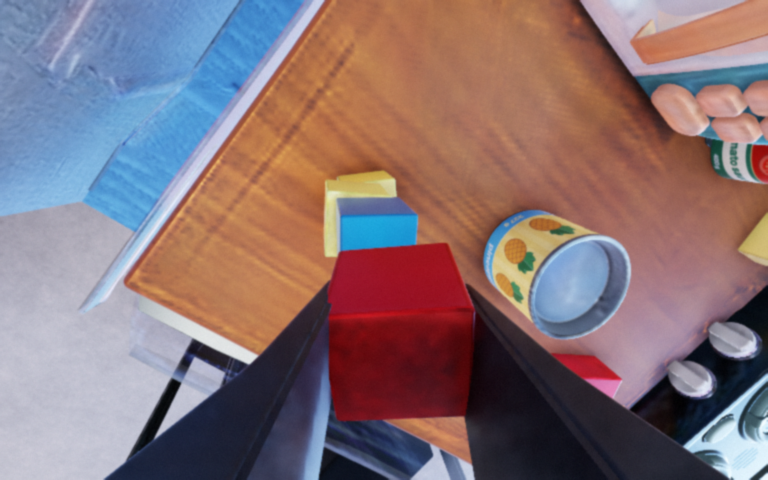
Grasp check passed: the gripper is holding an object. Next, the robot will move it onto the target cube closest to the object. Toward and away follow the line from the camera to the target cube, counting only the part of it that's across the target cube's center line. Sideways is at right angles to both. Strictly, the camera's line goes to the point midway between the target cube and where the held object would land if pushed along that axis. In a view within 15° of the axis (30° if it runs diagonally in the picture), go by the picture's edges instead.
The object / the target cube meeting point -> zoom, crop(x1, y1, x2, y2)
crop(230, 120, 530, 420)
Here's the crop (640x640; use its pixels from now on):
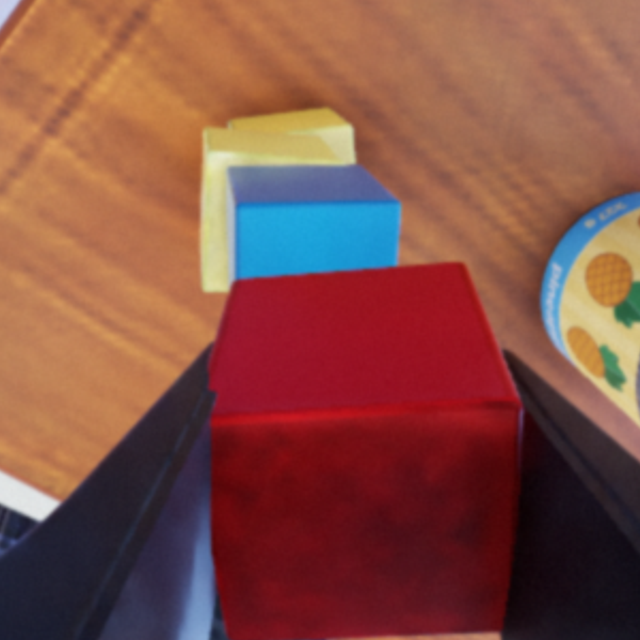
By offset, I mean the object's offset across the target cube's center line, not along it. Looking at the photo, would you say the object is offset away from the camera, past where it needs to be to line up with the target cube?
No
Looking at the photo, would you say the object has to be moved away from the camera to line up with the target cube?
Yes
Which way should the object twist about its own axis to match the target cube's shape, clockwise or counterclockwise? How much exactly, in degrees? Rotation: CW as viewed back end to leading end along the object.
clockwise, 6 deg
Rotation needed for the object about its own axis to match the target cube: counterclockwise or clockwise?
clockwise
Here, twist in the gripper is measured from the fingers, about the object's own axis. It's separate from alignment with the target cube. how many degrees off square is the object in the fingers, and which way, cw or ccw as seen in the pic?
7° ccw
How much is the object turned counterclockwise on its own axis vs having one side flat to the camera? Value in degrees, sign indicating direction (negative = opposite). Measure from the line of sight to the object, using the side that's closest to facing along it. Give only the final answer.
1
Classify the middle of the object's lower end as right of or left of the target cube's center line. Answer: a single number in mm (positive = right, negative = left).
-0.5
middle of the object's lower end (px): (354, 367)
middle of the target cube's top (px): (318, 281)
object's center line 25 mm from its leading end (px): (362, 504)
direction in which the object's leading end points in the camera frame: [0.00, -0.42, 0.91]
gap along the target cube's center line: 33.6 mm
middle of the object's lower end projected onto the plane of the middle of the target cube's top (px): (312, 275)
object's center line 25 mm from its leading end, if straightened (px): (409, 486)
